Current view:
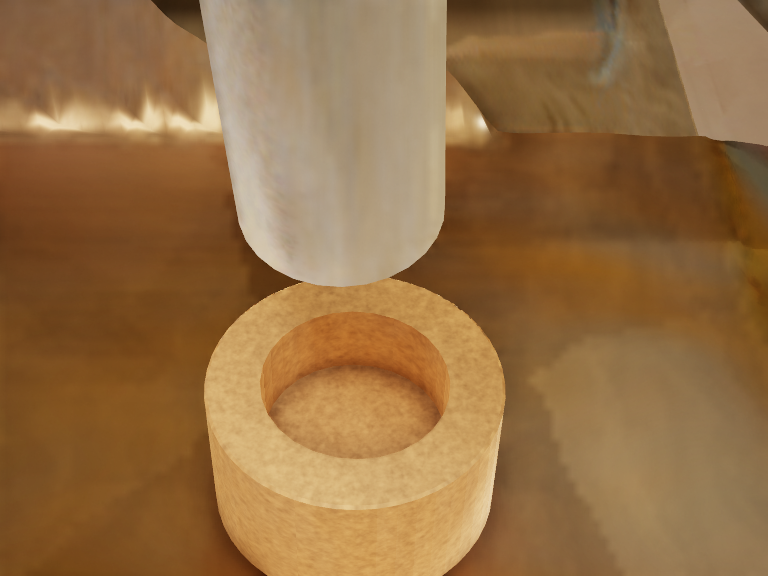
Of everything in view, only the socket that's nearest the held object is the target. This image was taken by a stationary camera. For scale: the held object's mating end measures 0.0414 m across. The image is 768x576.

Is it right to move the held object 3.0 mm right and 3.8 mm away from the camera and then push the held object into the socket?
Not yet. That move goes the wrong way. Tilt the held object's rear end 6° away from the camera, pivoting on its leading end. Move the held object 3.0 mm right and 3.8 mm towards the camera. Then push it straight in.
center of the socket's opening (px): x=355, y=381
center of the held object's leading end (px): x=341, y=207
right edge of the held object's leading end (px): x=445, y=205
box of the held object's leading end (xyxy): [238, 132, 444, 289]
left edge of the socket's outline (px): x=259, y=381
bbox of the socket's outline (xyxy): [260, 311, 449, 459]
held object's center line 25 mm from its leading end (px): x=337, y=117
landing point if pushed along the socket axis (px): x=342, y=368
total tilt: 6°
